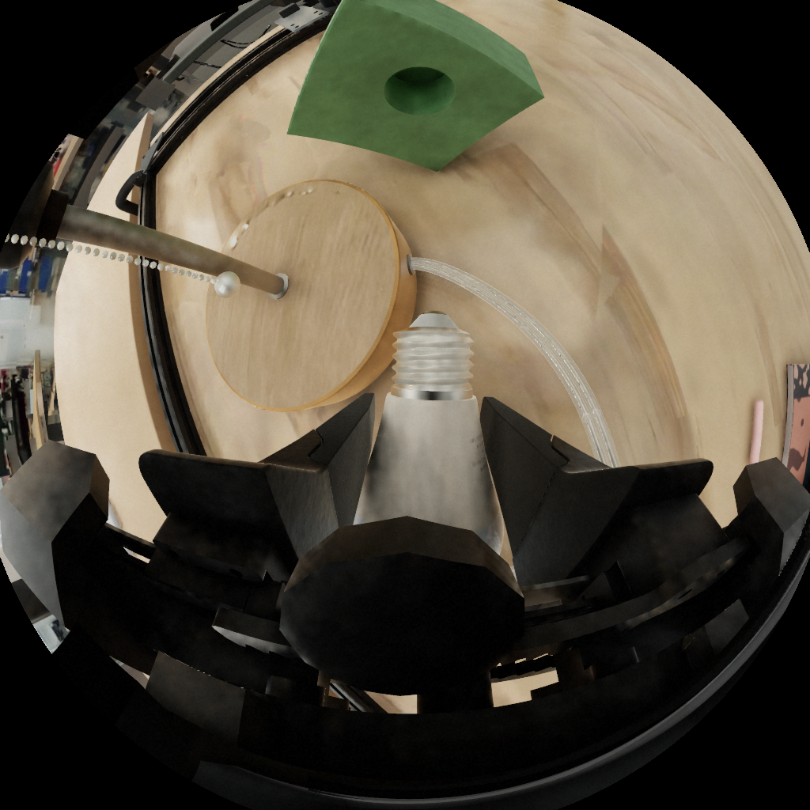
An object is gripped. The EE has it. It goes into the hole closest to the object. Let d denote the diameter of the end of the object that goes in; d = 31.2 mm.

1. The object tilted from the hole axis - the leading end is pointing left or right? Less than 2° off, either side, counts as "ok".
ok
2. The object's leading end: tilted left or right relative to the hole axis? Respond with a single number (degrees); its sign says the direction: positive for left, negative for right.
-1
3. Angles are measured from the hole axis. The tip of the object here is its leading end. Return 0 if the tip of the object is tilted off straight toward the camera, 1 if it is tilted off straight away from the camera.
0
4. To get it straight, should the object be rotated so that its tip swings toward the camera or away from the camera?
Away from the camera
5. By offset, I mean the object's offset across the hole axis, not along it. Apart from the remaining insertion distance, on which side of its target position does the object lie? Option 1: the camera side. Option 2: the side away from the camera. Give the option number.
2
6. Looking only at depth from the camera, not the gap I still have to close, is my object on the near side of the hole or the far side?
It's on the far side.
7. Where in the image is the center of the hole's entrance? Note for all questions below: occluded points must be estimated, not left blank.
(419, 92)
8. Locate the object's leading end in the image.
(434, 311)
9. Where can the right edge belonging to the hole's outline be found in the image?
(455, 92)
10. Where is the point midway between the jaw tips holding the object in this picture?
(428, 411)
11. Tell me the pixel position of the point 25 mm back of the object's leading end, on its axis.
(432, 387)
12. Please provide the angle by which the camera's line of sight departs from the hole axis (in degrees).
36°
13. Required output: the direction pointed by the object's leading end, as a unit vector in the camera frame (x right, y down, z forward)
[0.03, -0.99, -0.16]
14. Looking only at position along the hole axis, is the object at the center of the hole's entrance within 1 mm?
no
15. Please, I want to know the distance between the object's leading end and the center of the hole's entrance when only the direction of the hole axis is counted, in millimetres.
108 mm
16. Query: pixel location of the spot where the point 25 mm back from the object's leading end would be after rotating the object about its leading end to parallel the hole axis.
(434, 387)
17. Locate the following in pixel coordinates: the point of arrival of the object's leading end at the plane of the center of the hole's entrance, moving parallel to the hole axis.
(427, 96)
